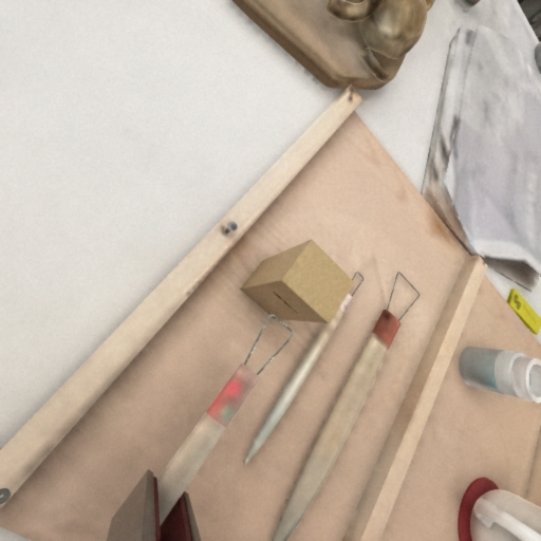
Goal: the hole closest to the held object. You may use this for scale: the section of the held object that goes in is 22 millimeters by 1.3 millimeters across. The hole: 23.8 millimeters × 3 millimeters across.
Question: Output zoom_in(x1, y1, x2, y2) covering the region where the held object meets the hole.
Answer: zoom_in(190, 280, 380, 470)
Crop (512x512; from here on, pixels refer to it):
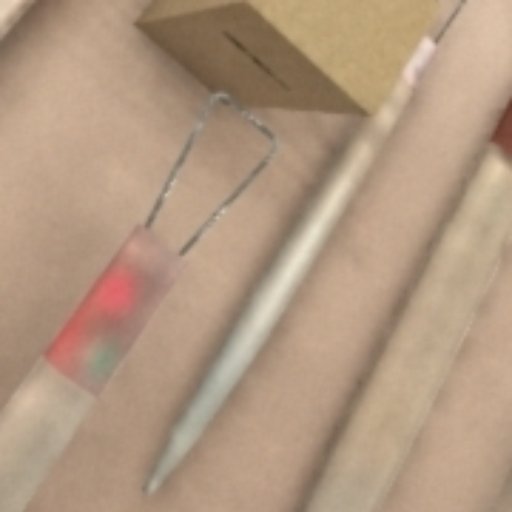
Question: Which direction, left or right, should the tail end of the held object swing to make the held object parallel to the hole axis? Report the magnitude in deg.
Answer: 0°
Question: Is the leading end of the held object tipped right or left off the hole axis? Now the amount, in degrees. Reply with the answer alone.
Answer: 0°
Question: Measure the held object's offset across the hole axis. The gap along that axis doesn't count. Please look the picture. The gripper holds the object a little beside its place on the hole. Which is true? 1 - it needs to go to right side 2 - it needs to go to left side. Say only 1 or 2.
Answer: 2
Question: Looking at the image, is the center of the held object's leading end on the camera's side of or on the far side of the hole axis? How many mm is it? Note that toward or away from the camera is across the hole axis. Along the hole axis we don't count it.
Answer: Can't tell exactly from this view: probably between 11 mm to the camera's side and 0 mm. A closer look or another angle would help.
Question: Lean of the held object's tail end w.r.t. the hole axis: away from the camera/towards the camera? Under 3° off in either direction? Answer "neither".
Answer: neither
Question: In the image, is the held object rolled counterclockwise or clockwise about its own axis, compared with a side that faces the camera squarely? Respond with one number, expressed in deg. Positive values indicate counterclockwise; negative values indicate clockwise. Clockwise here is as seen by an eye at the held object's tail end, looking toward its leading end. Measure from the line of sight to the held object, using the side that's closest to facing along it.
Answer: -23
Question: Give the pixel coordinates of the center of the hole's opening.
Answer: (257,61)
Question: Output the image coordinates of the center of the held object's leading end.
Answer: (251,114)
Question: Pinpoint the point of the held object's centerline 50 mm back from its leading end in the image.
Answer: (121,302)
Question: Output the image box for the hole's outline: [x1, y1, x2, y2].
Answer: [221, 31, 292, 90]
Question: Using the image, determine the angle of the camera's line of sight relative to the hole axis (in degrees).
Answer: 73°
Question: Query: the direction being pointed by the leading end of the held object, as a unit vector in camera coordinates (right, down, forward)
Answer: [0.58, -0.74, 0.34]
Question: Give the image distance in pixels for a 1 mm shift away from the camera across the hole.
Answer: 1.2
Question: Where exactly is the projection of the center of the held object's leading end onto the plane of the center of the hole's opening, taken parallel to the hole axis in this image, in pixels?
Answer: (282,69)
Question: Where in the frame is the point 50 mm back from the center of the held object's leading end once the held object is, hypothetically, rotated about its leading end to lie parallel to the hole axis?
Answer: (122,303)
